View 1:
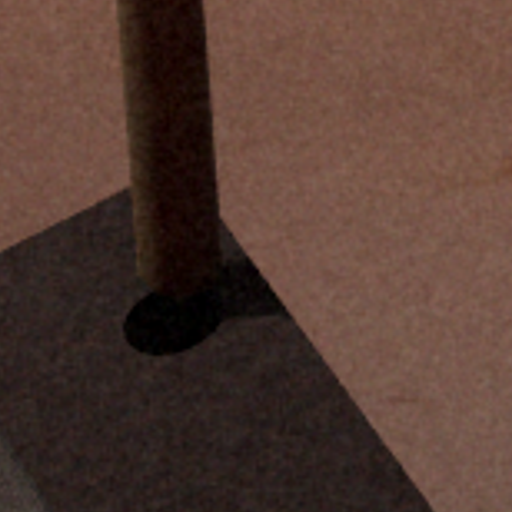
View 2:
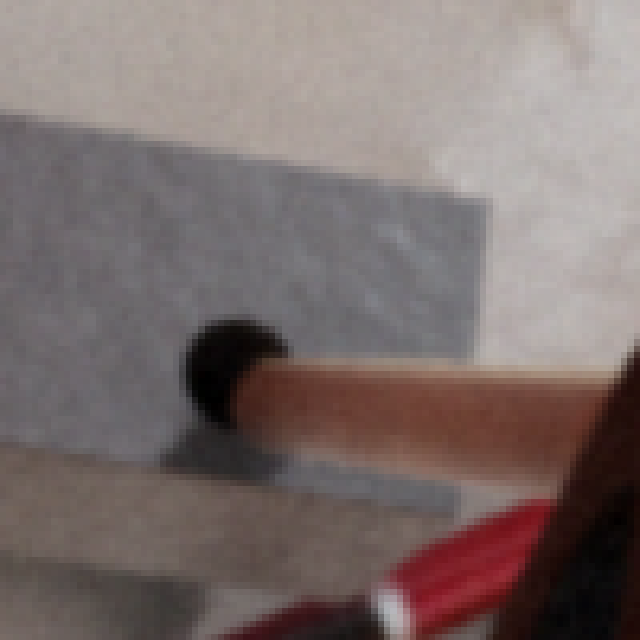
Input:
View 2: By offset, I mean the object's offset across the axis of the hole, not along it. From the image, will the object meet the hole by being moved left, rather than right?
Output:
Yes

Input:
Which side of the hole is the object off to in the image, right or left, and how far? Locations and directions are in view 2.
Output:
Right, 3 mm

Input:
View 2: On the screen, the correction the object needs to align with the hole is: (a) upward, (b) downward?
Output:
(a) upward

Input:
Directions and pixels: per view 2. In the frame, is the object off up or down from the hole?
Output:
down

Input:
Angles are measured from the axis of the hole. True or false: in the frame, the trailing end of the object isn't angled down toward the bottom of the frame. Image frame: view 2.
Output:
False
